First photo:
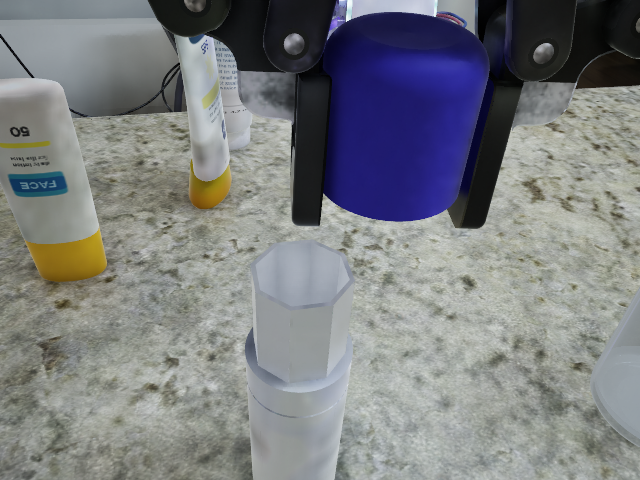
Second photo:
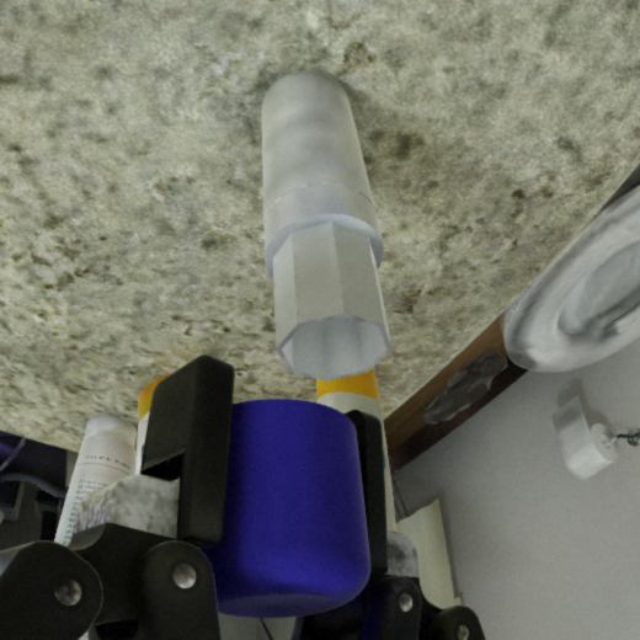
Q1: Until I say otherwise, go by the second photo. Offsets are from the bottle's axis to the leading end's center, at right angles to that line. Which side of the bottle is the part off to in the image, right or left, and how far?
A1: Left, 16.0 mm
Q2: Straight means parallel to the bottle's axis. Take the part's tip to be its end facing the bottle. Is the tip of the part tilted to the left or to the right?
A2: The tip is tilted to the left.
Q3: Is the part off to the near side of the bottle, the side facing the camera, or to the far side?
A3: near
